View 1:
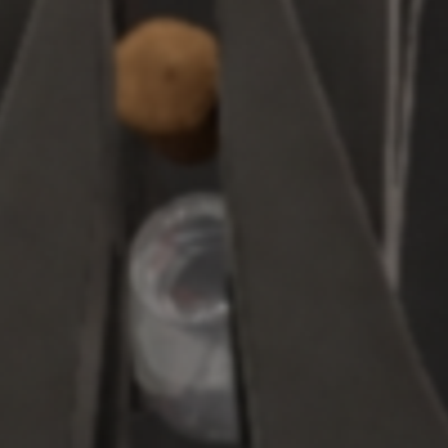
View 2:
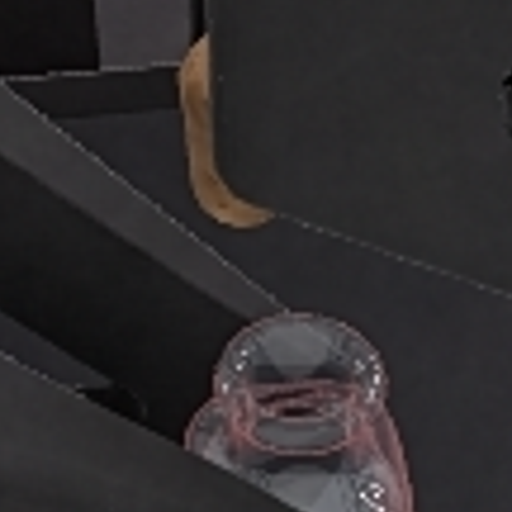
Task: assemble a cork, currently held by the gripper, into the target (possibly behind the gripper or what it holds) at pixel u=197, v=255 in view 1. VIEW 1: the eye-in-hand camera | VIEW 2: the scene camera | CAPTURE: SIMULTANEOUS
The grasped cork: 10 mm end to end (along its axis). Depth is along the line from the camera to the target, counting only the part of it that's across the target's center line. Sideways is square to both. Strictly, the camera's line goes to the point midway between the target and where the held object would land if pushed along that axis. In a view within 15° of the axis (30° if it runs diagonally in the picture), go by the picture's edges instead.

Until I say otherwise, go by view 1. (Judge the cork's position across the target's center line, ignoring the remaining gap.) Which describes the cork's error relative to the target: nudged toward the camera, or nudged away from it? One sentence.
It's nudged away from the camera.
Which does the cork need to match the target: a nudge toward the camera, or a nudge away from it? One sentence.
It needs a nudge toward the camera.
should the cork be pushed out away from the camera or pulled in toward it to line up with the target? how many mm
pulled in toward the camera, 2.0 mm
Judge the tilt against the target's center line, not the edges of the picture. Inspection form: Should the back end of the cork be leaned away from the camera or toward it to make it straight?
The back end should be leaned 7° away from the camera.
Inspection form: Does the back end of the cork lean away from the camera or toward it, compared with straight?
The back end leans 7° toward the camera.
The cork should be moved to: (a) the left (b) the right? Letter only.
a
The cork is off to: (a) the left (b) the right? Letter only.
b
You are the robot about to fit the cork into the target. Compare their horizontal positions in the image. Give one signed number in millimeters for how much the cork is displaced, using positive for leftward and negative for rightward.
-3.4 mm
